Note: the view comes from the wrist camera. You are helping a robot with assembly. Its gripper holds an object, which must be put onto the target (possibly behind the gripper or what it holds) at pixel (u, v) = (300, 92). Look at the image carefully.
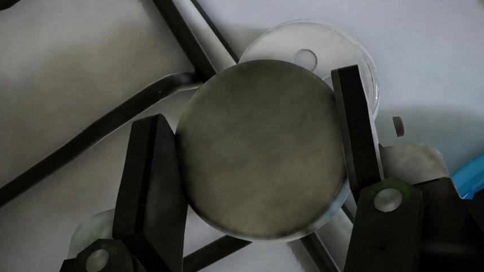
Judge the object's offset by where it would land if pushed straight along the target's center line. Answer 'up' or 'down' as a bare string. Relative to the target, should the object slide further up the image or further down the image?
up
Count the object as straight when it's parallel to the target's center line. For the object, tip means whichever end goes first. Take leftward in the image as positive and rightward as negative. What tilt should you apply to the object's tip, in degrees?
4°
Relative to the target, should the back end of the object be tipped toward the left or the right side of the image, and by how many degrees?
Toward the right side, 4 degrees
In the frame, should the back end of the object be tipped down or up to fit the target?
down
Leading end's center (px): (271,156)
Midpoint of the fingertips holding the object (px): (255,112)
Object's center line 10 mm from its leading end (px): (262,149)
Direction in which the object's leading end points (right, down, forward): [0.25, 0.24, 0.94]
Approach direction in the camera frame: [0.19, -0.04, 0.98]
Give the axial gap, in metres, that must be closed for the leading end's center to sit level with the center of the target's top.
Unclear from nearly end-on: roughly 0.000 to 0.018 m. A look from the side would help.
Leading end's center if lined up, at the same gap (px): (296,93)
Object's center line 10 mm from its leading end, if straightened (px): (265,160)
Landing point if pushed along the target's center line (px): (276,152)
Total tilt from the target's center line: 17 degrees
